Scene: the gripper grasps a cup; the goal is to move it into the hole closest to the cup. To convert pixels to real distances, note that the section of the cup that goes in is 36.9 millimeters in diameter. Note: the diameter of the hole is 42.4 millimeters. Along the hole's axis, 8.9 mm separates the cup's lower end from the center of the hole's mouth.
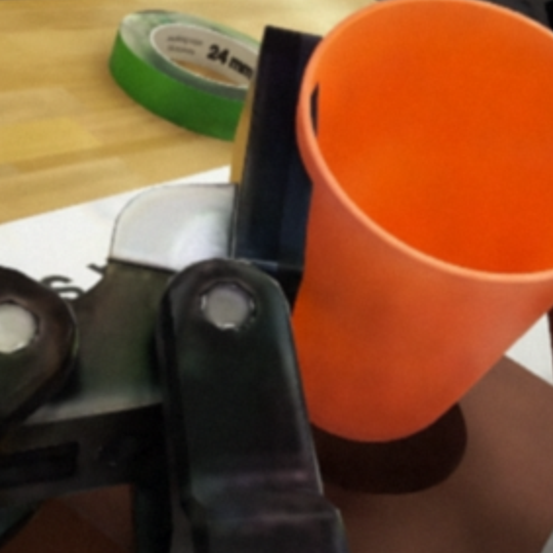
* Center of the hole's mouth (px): [338, 389]
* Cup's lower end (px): [364, 347]
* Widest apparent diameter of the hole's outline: 281 px
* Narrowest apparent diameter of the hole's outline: 165 px
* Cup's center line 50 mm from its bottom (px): [472, 136]
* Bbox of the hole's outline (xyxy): [204, 300, 466, 494]
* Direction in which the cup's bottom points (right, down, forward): [-0.27, 0.61, 0.74]
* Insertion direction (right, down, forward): [-0.39, 0.84, 0.37]
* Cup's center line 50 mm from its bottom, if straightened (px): [510, 46]
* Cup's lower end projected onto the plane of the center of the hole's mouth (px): [341, 393]
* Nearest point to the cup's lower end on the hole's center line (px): [361, 342]

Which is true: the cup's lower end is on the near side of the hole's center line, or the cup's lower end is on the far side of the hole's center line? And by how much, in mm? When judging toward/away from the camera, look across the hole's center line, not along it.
Near side, 0.7 mm

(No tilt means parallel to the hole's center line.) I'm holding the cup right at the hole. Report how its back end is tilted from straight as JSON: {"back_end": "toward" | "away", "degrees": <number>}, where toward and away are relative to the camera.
{"back_end": "toward", "degrees": 26.4}

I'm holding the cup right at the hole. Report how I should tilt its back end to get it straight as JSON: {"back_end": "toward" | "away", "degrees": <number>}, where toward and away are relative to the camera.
{"back_end": "away", "degrees": 26.4}
